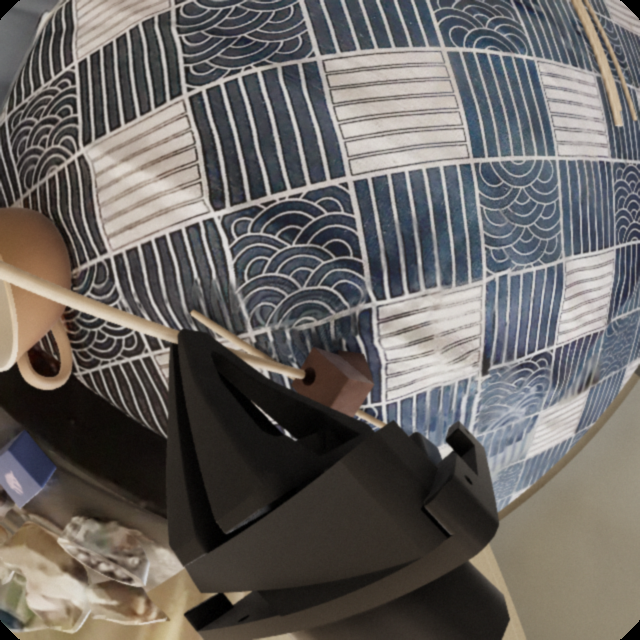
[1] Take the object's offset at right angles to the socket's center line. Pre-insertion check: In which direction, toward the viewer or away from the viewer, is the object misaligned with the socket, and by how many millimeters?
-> Away from the viewer, 2.9 mm

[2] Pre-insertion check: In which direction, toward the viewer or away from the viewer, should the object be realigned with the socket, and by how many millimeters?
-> Toward the viewer, 2.9 mm

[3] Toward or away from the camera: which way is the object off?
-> Away from the camera

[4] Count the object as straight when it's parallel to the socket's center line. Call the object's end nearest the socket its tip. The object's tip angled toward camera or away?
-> away
